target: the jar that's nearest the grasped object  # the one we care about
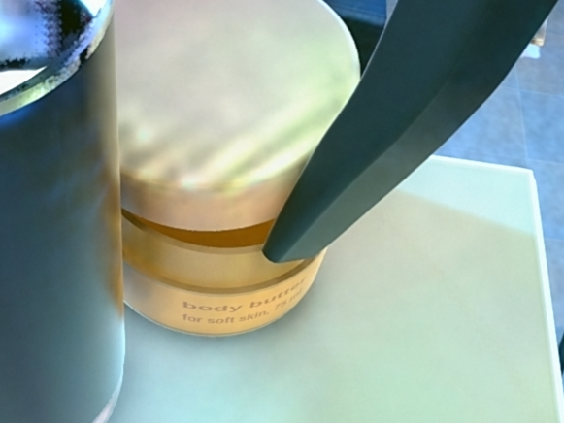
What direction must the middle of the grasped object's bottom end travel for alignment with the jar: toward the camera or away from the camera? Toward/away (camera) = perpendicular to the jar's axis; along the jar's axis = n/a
toward
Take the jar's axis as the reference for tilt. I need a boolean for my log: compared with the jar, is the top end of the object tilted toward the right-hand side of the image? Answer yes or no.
no
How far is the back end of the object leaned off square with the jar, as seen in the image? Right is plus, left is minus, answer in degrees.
-11°
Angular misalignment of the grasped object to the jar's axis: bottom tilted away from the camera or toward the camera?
away
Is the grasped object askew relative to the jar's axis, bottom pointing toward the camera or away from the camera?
away
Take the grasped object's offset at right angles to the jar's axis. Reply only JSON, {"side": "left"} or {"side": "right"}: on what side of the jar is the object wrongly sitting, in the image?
{"side": "left"}
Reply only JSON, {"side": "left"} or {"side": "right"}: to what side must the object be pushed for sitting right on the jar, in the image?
{"side": "right"}
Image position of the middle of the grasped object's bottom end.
(219, 115)
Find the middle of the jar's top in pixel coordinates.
(220, 154)
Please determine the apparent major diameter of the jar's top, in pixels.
251 px
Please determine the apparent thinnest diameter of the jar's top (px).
184 px
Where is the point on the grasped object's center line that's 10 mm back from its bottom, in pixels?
(214, 88)
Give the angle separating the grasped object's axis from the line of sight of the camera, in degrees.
42°
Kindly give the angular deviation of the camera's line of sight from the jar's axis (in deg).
41°
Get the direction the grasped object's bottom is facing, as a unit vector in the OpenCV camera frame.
[-0.02, 0.51, 0.86]
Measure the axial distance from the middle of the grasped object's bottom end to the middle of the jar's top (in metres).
0.0117 m
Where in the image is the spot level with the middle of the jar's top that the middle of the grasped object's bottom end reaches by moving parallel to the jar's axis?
(216, 145)
